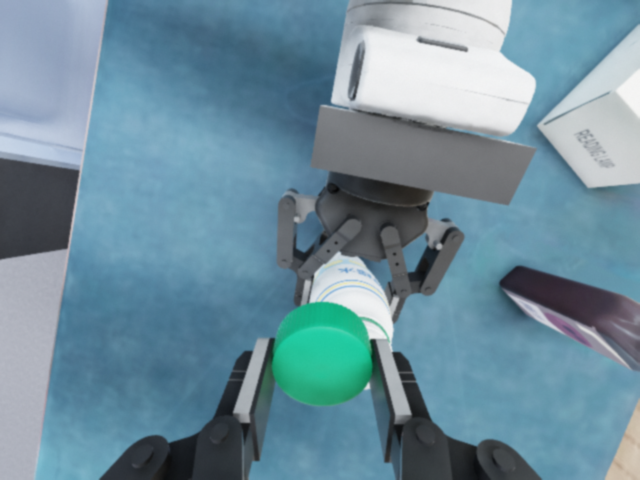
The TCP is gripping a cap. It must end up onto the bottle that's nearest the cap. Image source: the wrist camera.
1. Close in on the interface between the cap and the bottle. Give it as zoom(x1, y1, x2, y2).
zoom(190, 190, 420, 420)
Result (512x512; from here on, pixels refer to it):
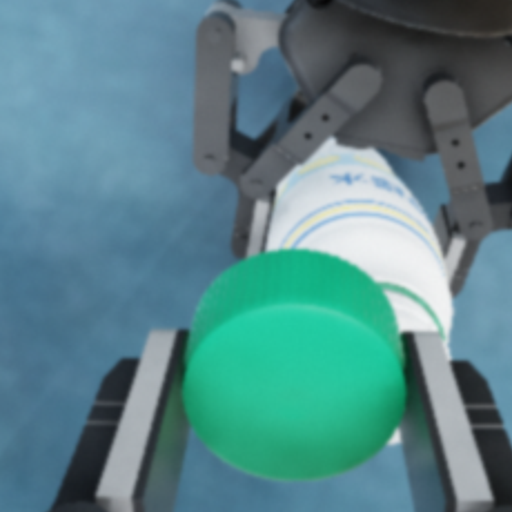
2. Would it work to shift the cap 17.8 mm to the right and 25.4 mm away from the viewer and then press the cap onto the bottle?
Not yet. Tilt the cap's rear end 2 degrees to the right and 13 degrees toward the viewer, pivoting on its leading end. Then make that move, and push it straight on.
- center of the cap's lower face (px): (294, 337)
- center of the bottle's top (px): (382, 381)
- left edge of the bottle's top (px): (312, 390)
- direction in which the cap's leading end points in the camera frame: [0.02, -0.33, 0.94]
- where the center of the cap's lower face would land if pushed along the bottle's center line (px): (295, 292)
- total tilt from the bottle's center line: 13 degrees
